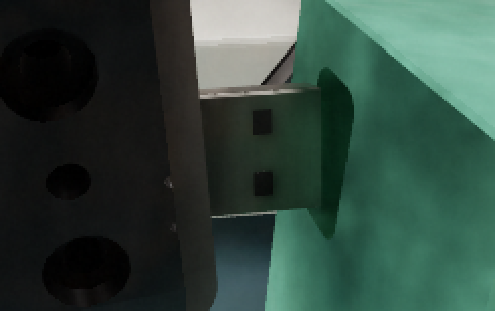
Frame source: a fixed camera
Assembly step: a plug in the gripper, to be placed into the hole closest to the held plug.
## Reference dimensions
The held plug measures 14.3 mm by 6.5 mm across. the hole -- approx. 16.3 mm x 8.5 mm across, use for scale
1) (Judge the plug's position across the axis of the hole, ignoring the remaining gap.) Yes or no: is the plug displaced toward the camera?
No
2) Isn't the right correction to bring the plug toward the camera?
Yes
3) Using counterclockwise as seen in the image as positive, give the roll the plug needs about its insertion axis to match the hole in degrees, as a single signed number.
-17
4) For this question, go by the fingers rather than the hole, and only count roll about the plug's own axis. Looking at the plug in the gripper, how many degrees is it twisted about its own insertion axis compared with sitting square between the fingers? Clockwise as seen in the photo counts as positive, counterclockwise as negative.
-17°
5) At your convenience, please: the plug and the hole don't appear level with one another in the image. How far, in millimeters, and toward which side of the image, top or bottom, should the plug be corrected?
Toward the bottom, 1.1 mm
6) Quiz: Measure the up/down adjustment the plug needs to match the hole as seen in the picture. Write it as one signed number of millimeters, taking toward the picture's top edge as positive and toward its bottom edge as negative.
-1.1 mm
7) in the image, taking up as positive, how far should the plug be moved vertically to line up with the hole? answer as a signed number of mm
-1.1 mm
